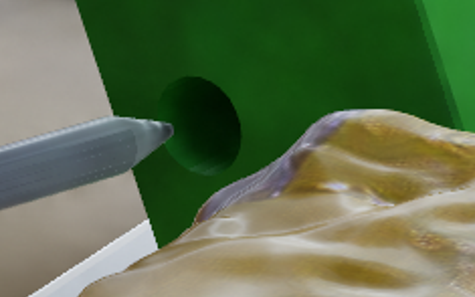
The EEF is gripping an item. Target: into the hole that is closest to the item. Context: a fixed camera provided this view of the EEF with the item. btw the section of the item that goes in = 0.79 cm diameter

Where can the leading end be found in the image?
(167, 130)

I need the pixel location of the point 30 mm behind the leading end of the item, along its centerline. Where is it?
(26, 172)

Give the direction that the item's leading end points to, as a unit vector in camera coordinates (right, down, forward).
[0.55, -0.20, 0.81]

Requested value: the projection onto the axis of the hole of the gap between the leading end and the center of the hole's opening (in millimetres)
7 mm

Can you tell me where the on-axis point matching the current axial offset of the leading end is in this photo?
(165, 141)

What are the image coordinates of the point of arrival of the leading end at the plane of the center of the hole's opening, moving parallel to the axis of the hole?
(200, 114)

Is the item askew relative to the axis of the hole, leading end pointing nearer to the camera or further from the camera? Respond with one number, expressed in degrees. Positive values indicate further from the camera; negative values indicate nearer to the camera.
3.7

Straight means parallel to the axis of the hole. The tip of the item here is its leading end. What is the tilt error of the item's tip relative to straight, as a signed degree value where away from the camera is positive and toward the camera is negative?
+3.7°

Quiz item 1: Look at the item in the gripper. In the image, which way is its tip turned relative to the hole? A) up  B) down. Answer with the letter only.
B

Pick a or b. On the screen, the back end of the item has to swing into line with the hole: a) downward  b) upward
a

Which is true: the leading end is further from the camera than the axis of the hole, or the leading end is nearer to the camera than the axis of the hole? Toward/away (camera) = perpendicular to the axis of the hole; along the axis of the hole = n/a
Nearer

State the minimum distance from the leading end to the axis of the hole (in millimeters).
2 mm
